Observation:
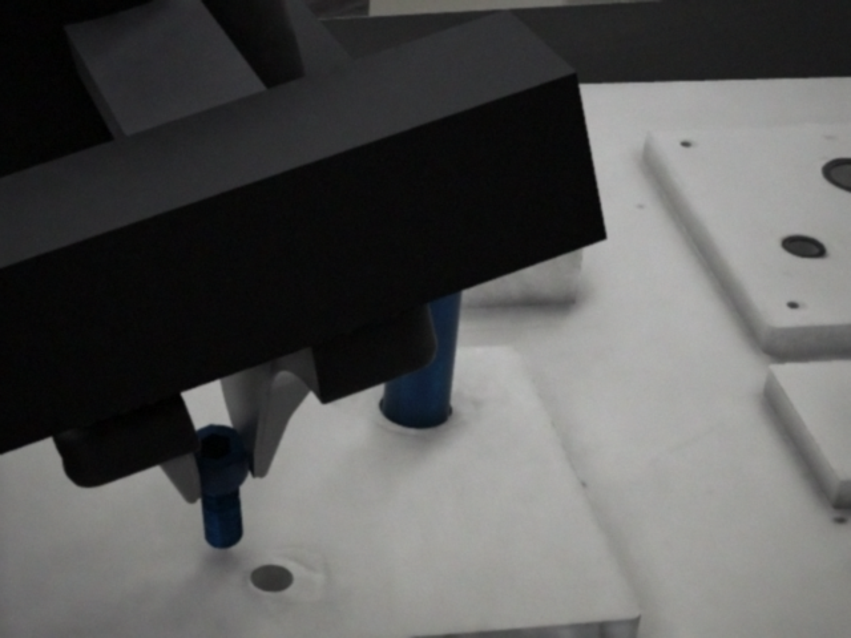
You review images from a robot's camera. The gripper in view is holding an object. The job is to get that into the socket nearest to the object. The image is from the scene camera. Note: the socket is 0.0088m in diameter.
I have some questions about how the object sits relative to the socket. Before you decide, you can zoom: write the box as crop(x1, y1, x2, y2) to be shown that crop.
crop(130, 390, 360, 620)
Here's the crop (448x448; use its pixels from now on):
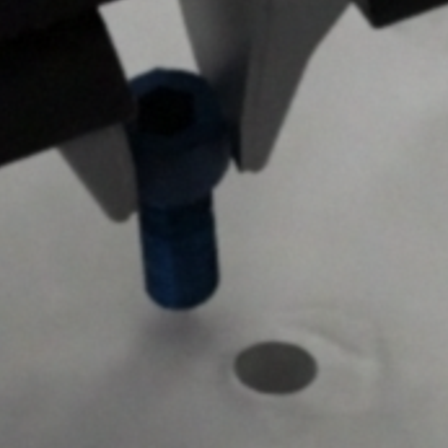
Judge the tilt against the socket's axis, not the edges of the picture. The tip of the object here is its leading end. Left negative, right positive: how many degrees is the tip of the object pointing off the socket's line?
5°
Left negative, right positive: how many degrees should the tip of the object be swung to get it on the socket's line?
-5°
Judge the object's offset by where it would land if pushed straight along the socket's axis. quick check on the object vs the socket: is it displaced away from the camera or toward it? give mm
away from the camera, 7.7 mm
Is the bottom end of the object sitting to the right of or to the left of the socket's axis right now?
left
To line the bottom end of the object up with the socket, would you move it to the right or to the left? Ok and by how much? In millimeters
right, 10.5 mm
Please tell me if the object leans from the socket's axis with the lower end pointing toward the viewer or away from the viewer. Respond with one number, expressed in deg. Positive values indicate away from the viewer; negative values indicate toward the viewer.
12
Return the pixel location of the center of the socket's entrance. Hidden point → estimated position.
(275, 367)
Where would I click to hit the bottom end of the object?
(182, 284)
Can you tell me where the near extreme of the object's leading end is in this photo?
(181, 313)
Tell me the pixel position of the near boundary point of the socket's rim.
(274, 393)
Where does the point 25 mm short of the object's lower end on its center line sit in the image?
(167, 131)
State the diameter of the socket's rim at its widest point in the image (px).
82 px
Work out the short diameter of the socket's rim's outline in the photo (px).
52 px
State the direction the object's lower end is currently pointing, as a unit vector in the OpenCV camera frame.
[0.00, 0.71, 0.70]
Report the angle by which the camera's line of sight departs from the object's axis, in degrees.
40°
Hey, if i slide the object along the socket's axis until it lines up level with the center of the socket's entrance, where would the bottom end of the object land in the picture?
(181, 318)
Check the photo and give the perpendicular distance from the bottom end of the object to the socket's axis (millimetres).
13.1 mm
